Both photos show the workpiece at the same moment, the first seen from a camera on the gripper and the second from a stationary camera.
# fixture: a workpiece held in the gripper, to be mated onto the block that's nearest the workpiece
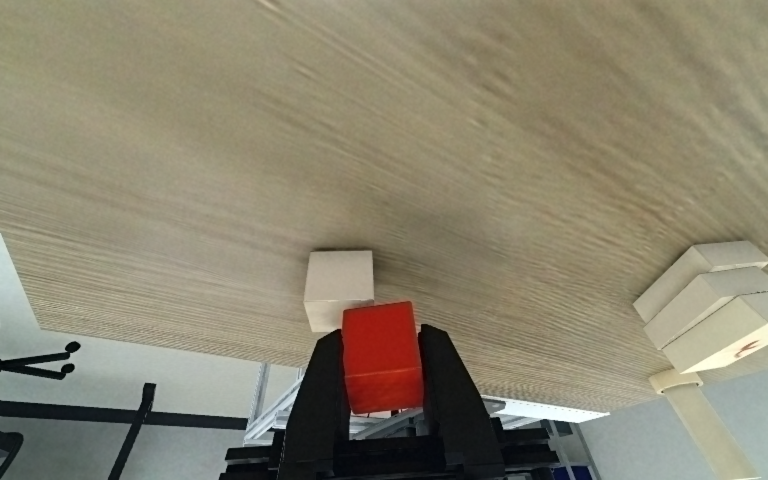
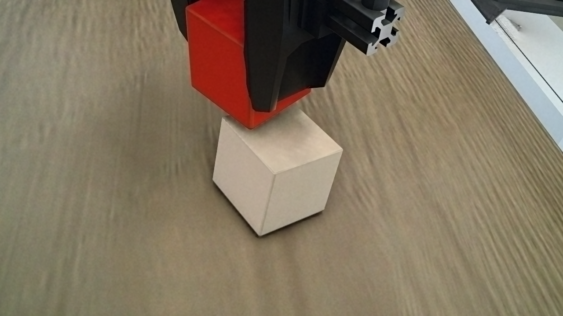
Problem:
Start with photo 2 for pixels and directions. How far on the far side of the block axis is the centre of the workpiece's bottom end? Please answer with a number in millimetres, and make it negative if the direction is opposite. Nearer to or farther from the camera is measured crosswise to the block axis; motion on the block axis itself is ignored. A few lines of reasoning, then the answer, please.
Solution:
Photo 2: leading end at (251, 89), block at (282, 132)
Photo 1: leading end at (381, 325), block at (341, 317)
Let g be the gap along the axis, d the offset away from photo 2's camera, and s the offset to the right in photo 2
s ≈ -13.2 mm
In photo 2 it looks 11.5 mm out along the axis: 0.8 g + 0.6 d + 0.03 s = 11.5
In photo 1 it looks 18.2 mm across the axis (right is positive): 0.79 d - 0.61 s = 18.2
Solving: g = 5.2 mm, d = 12.8 mm
Answer: 12.8
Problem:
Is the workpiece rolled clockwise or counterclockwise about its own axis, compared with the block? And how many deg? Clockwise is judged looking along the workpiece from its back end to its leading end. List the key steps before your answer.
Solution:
Across its leading end, its midline runs from (219, 108) to (281, 71)
Matched to the block, that would run from (214, 104) to (285, 74)
So it's rolled about 10° counterclockwise
Answer: Counterclockwise, 10°
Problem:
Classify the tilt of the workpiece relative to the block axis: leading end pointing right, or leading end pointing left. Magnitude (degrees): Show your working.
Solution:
Leading end at (251, 89)
10 mm back along its center line: (251, 65)
If it were straight, that would be at (256, 63)
The difference has a component of 3.9 px left
At about 3.1 px/mm, that's 3.9 / 3.1 = 1.3 mm
Its back end leans asin(1.3 / 10) = 7° that way, so its leading end points right
Answer: Right, 7°
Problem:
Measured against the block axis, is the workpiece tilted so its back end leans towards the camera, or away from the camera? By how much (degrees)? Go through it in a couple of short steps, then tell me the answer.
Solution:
Leading end at (251, 89)
10 mm back along its center line: (251, 65)
If it were straight, that would be at (256, 63)
The difference has a component of 2.2 px towards the camera
At about 1.61 px/mm, that's 2.2 / 1.61 = 1.4 mm
Its back end leans asin(1.4 / 10) = 8° that way, so its leading end points away from the camera
Answer: Towards, 8°
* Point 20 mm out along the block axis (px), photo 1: (339, 361)
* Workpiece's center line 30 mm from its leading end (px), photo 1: (384, 392)
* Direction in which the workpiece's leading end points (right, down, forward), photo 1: [-0.04, -0.60, 0.80]
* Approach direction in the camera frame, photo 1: [-0.05, -0.73, 0.68]
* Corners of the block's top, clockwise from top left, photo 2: (220, 115), (289, 97), (344, 149), (274, 173)
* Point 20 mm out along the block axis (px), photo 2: (295, 81)
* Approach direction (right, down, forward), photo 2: [-0.20, 0.75, 0.63]
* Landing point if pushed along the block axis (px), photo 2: (248, 101)
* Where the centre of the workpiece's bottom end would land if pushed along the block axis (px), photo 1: (381, 315)
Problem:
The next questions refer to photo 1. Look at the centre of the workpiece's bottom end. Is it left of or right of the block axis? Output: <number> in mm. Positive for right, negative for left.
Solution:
18.3
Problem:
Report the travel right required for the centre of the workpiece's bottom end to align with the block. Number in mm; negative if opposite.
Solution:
-18.3
